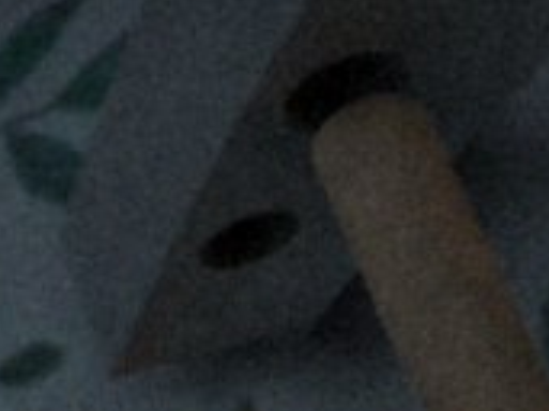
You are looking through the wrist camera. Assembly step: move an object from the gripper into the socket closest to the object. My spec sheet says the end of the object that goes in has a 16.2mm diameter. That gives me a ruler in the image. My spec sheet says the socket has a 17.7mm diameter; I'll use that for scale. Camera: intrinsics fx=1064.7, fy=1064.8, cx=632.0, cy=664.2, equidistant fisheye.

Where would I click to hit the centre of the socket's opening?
(347, 92)

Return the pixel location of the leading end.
(359, 113)

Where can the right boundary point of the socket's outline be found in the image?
(411, 65)

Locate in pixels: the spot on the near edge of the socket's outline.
(333, 61)

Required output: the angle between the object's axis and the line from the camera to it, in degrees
61

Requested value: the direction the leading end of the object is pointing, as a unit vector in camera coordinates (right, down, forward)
[-0.42, -0.91, -0.07]

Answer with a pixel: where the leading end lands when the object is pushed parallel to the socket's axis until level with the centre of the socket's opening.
(356, 107)

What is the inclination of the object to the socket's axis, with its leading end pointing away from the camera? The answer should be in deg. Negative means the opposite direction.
+1

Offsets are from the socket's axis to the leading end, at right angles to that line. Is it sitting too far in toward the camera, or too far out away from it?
Too far out away from it

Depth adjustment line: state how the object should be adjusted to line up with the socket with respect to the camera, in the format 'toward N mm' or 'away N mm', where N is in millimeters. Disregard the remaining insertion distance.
toward 4.9 mm
